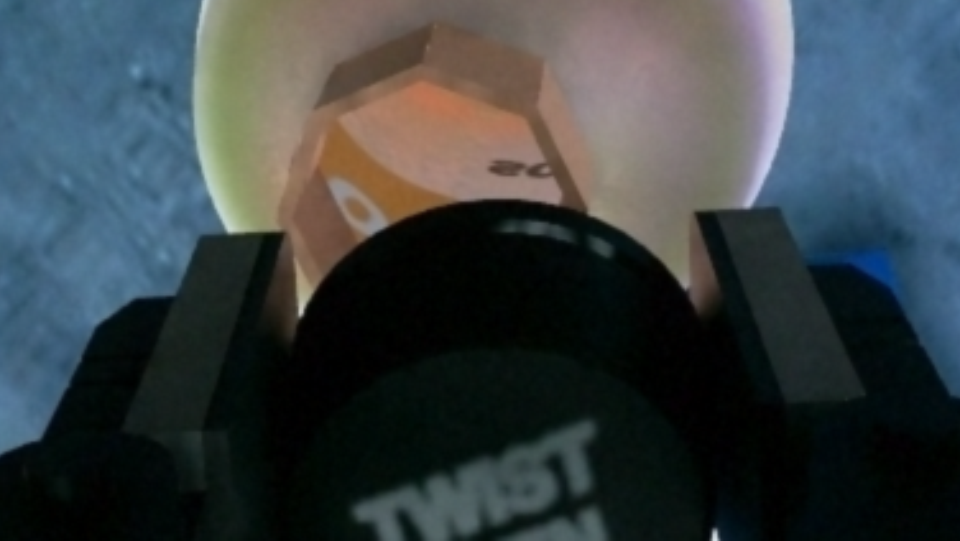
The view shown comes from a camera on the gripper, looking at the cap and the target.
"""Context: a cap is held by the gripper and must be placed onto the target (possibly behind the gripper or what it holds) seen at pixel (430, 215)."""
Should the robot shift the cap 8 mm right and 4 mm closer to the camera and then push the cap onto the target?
No. That move goes the wrong way. Swing the cap's tail end 6.7° left and 7.5° closer to the camera, pivoting on its leading end. Move the cap 8 mm left and 4 mm closer to the camera. Then push it straight on.
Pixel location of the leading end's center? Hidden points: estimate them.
(498, 382)
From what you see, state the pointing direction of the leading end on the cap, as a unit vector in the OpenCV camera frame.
[-0.01, -0.40, 0.92]
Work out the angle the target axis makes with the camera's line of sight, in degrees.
22.2°
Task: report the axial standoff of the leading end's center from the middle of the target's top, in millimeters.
20 mm
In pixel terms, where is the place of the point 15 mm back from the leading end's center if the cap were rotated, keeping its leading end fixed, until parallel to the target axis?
(483, 477)
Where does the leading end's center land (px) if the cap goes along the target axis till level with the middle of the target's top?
(515, 282)
